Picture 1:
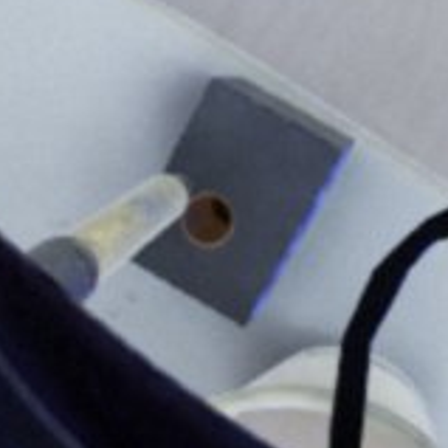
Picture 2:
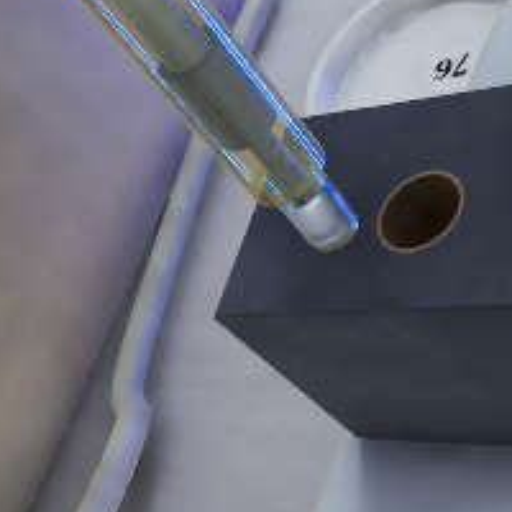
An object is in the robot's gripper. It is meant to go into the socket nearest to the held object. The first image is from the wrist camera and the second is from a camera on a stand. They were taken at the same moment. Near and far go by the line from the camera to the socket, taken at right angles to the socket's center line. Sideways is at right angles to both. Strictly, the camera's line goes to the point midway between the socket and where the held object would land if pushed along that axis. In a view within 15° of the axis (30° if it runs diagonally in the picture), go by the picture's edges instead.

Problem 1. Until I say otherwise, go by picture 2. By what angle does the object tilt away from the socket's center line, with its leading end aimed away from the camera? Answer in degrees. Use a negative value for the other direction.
0

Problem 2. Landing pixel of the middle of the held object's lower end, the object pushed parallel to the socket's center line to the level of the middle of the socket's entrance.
(372, 268)

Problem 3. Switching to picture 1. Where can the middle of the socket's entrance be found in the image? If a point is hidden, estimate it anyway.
(207, 219)

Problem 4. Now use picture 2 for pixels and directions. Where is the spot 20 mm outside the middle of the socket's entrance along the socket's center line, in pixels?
(333, 111)

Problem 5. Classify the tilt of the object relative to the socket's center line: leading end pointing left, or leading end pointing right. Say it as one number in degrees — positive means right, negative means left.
-3

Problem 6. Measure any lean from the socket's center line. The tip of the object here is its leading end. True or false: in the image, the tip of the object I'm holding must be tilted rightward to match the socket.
True

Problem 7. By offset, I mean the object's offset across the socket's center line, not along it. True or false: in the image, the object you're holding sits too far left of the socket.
True

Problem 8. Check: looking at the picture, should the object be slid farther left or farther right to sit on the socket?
Farther right

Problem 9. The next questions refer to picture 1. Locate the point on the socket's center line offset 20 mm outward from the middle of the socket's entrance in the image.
(187, 232)

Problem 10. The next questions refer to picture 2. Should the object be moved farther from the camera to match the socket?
Yes

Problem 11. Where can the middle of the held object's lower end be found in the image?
(335, 230)

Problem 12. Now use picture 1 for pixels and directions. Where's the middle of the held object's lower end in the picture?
(176, 188)

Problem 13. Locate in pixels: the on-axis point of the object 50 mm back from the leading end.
(115, 233)

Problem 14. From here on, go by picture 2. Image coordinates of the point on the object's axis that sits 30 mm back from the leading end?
(190, 55)

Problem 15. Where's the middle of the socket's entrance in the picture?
(419, 210)

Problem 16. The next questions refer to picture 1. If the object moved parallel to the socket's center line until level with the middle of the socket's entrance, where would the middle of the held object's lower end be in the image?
(185, 184)

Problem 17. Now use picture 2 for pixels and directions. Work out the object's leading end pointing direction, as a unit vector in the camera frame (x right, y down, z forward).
[0.48, 0.57, 0.67]

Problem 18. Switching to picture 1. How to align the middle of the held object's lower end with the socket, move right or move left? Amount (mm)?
right, 5.1 mm
